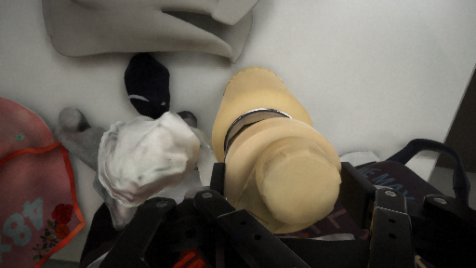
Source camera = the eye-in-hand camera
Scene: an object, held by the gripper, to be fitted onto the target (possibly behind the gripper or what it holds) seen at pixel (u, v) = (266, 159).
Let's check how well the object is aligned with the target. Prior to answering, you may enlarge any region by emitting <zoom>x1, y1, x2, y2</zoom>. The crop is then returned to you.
<zoom>170, 30, 380, 240</zoom>
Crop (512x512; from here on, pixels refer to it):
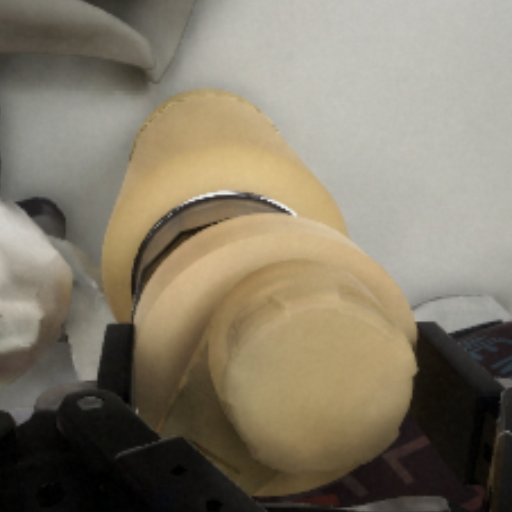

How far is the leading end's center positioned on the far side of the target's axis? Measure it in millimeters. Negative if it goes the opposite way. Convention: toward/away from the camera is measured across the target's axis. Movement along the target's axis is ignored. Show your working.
Leading end at x=261, y=339, target at x=234, y=315
Gap along the axis ≈ 26.2 mm
Pushed straight on, it lands at x=251, y=300
Its miss has a component of 11.9 px to the near side
Scale that way ≈ 3.0 px/mm
Offset = 11.9 / 3.0 = 4.0 mm
Final answer: -4.0

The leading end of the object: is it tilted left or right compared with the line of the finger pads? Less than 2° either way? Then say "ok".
ok

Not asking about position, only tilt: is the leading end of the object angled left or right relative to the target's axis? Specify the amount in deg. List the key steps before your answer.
Leading end at x=261, y=339
30 mm back along its center line: x=285, y=395
If it were straight, that would be at x=276, y=399
The difference has a component of 10.3 px right
At about 4.5 px/mm, that's 10.3 / 4.5 = 2.3 mm
Its rear end leans asin(2.3 / 30) = 4° that way, so its leading end points left
Final answer: Left, 4°

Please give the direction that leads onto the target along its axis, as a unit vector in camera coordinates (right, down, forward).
[0.02, -0.33, 0.94]

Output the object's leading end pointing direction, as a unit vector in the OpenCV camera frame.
[-0.05, -0.29, 0.95]

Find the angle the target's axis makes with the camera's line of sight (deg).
25°

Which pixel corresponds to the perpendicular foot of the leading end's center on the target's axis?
x=241, y=356
